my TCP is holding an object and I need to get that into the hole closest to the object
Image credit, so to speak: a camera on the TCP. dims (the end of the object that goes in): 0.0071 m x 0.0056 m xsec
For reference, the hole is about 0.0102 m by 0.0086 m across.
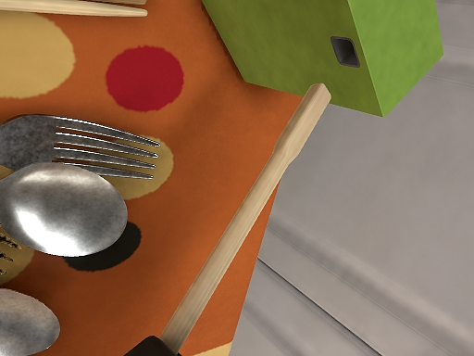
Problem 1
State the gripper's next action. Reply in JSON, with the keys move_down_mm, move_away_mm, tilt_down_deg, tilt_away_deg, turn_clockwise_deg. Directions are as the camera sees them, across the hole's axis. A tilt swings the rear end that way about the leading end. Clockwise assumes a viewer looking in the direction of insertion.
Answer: {"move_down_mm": -3.7, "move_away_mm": -4.2, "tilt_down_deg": -11, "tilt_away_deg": 11, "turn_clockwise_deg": 10}
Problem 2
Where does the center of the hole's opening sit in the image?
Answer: (345, 52)
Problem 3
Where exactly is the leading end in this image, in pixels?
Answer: (322, 89)
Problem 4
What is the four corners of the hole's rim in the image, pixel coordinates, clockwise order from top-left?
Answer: (331, 38), (351, 40), (359, 66), (339, 63)
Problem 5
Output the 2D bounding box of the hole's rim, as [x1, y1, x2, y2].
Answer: [331, 38, 359, 66]
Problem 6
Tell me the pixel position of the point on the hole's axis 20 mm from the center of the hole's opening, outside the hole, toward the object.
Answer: (306, 89)
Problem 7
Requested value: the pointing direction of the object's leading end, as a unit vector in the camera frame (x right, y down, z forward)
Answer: [0.49, -0.77, 0.41]
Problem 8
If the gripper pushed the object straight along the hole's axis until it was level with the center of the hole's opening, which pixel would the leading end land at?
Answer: (347, 65)
